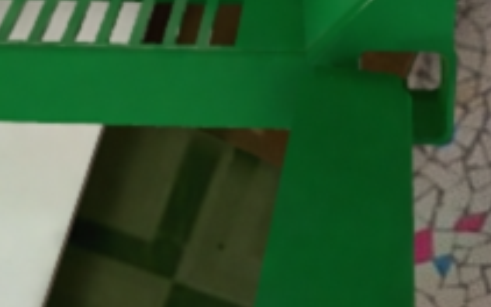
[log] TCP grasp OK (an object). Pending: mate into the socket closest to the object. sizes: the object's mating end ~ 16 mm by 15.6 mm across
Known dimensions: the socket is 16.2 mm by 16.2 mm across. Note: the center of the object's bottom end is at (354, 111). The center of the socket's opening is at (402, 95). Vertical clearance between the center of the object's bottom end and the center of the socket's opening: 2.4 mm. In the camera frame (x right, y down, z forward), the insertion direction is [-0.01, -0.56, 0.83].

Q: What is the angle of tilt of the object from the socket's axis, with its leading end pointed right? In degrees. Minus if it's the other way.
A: 1
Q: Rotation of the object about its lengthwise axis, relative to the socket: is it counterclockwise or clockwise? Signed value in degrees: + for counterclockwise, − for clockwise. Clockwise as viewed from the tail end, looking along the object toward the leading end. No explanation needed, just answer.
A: -5
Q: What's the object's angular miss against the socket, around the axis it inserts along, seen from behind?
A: 5 degrees clockwise
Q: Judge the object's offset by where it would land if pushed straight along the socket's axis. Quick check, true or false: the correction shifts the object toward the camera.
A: True
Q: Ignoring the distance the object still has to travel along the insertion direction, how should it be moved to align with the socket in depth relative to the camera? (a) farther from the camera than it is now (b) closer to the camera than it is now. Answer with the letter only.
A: b
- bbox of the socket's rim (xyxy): [357, 50, 449, 138]
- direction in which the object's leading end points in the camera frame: [0.00, -0.55, 0.83]
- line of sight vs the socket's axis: 20°
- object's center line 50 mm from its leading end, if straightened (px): (346, 235)
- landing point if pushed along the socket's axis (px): (354, 106)
